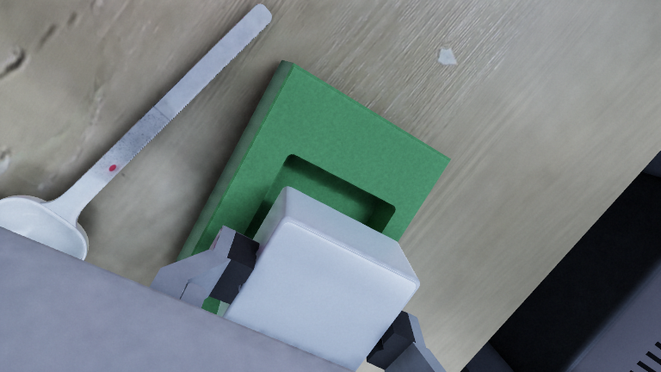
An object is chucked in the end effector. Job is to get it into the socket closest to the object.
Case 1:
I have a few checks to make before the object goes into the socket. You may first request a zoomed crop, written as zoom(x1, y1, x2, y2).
zoom(120, 32, 460, 372)
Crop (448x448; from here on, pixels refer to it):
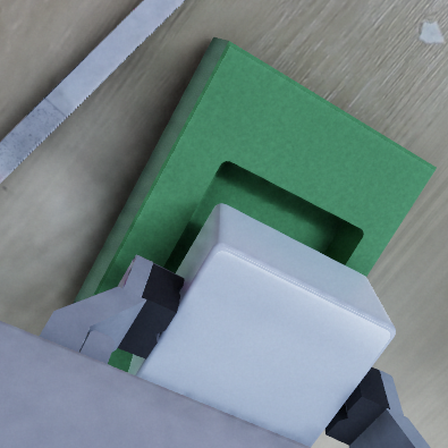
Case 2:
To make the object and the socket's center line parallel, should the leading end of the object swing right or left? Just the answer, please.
left
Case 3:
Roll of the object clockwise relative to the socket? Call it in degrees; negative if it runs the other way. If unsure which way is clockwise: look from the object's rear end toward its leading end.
0
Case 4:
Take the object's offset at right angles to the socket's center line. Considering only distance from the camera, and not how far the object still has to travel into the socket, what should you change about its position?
Move it closer to the camera
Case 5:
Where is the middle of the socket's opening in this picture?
(257, 268)
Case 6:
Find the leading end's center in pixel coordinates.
(252, 309)
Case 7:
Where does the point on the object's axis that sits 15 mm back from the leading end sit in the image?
(255, 337)
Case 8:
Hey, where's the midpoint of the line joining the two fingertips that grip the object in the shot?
(258, 330)
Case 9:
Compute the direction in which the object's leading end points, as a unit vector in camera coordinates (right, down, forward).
[-0.10, -0.35, 0.93]
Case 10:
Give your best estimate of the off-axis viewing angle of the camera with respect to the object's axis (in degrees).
32°
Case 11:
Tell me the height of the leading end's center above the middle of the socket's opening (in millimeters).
12 mm
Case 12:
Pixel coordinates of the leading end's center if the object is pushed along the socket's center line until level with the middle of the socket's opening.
(246, 291)
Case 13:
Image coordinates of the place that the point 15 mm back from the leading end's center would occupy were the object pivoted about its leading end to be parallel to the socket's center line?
(262, 336)
